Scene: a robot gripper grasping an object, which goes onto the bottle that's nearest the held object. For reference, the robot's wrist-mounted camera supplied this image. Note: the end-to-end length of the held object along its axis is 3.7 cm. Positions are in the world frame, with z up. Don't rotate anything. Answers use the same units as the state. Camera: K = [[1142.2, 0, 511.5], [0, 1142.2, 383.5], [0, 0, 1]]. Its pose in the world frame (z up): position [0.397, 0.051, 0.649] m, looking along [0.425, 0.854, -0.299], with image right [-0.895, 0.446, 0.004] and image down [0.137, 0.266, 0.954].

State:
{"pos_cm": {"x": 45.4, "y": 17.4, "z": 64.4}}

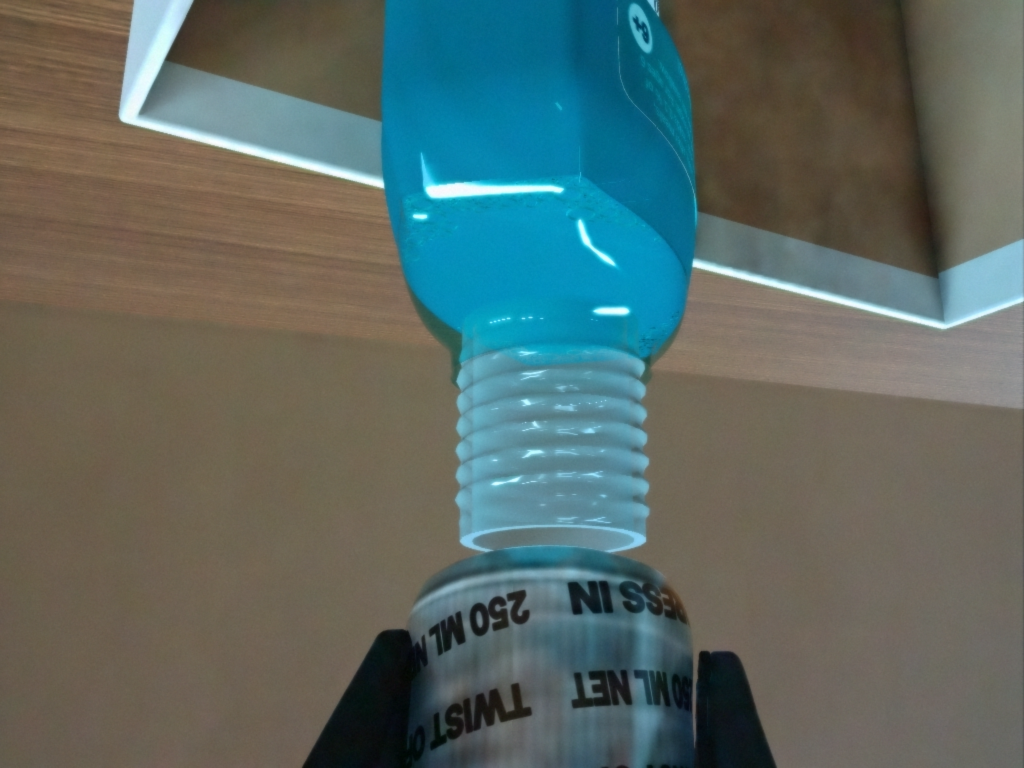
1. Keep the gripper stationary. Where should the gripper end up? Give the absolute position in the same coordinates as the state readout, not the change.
{"x": 45.4, "y": 17.4, "z": 64.4}
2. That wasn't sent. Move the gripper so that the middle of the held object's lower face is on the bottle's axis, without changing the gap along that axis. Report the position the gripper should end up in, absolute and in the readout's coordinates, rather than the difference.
{"x": 45.6, "y": 18.1, "z": 64.4}
